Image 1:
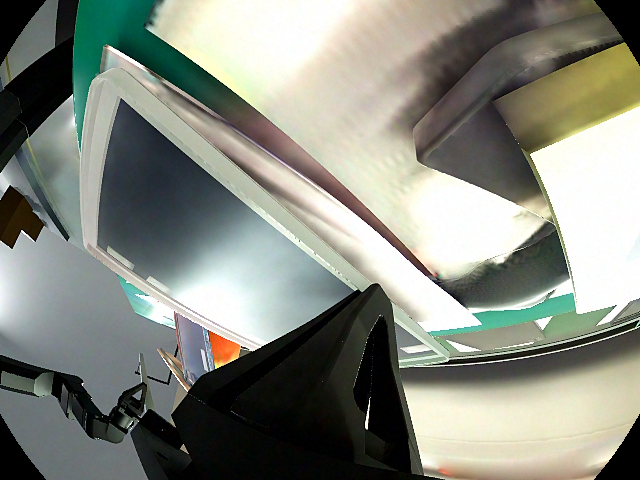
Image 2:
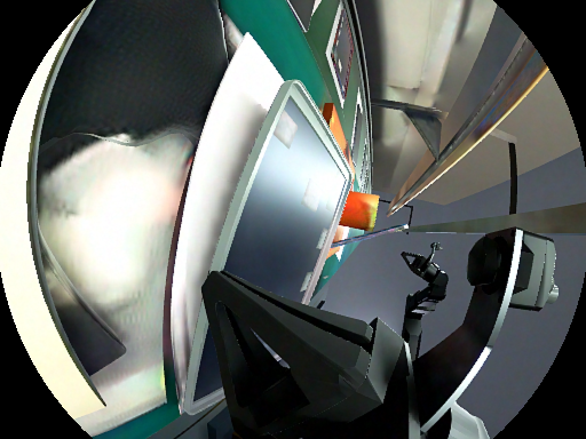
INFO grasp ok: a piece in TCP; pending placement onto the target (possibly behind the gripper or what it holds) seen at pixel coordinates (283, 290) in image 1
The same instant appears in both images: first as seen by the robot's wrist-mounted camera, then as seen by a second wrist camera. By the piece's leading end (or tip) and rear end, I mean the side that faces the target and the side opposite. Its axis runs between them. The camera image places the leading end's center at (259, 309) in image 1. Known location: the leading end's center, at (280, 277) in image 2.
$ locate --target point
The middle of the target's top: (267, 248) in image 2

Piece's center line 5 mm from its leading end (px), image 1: (257, 316)
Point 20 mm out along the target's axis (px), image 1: (277, 315)
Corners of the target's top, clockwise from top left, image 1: (97, 42), (484, 323), (328, 336), (109, 239)
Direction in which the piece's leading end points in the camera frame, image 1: [0.17, -0.75, 0.63]
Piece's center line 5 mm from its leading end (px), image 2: (285, 279)
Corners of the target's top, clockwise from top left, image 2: (245, 28), (323, 143), (282, 332), (181, 417)
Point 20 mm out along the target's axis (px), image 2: (286, 253)
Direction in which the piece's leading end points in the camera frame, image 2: [-0.83, -0.29, 0.47]
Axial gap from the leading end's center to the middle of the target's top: 22 mm
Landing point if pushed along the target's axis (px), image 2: (258, 269)
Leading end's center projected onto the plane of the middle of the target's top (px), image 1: (268, 278)

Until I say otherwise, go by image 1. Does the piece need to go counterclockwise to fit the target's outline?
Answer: Yes

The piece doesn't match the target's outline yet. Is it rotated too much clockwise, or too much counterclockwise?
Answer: It's rotated too much clockwise.

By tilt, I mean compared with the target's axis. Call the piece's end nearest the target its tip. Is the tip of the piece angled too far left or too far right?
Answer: Too far right

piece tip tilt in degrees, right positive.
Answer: 2

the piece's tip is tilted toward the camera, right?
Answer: no

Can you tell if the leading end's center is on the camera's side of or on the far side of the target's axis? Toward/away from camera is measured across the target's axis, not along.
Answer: Camera's side

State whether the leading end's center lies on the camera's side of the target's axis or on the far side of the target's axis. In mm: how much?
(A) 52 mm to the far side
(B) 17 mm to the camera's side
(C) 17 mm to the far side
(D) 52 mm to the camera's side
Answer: B

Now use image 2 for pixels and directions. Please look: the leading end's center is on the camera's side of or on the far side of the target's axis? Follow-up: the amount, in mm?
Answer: Camera's side, 4 mm

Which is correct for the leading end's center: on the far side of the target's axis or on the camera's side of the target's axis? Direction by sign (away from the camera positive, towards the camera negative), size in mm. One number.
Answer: -4
